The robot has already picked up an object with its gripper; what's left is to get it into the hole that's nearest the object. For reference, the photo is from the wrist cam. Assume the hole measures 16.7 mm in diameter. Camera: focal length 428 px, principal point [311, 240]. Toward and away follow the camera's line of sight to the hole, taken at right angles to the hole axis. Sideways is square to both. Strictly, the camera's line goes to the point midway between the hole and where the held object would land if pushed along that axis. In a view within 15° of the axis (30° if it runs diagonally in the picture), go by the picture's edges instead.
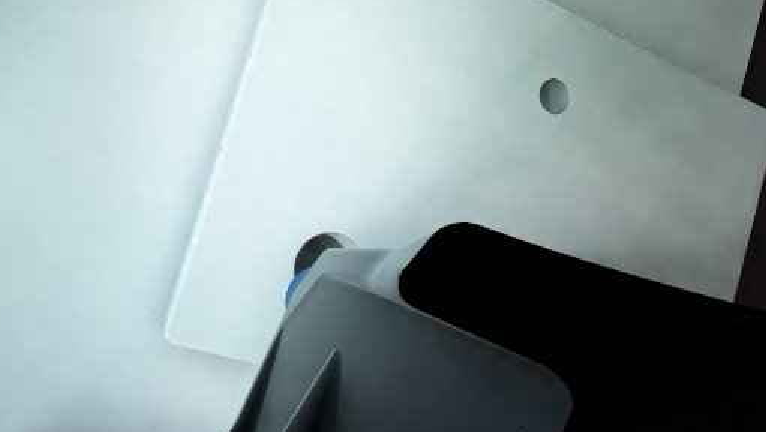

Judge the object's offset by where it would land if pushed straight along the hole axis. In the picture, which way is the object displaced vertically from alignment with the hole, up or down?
Down
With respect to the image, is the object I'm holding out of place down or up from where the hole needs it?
down
